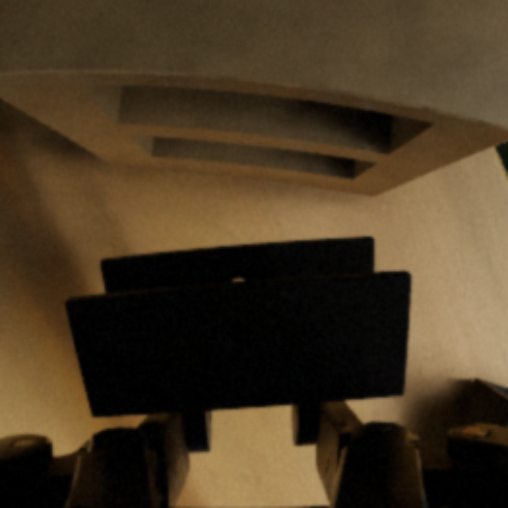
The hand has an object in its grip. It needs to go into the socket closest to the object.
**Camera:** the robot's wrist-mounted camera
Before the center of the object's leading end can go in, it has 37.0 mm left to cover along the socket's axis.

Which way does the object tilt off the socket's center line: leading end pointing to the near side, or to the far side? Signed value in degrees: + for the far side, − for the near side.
-15

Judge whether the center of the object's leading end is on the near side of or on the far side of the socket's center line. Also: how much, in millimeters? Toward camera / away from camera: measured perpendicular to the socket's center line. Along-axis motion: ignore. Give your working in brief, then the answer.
Leading end at (235, 262), socket at (253, 116)
Gap along the axis ≈ 37.0 mm
Pushed straight in, it lands at (253, 113)
Its miss has a component of 2.8 px to the near side
Scale that way ≈ 1.02 px/mm
Offset = 2.8 / 1.02 = 2.7 mm
Final answer: 2.7 mm to the near side
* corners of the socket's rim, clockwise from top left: (73, 83), (435, 123), (389, 154), (117, 123)
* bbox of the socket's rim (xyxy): [73, 83, 435, 154]
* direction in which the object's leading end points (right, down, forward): [-0.08, -0.89, -0.44]
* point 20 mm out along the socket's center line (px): (244, 194)
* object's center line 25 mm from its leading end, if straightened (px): (223, 364)
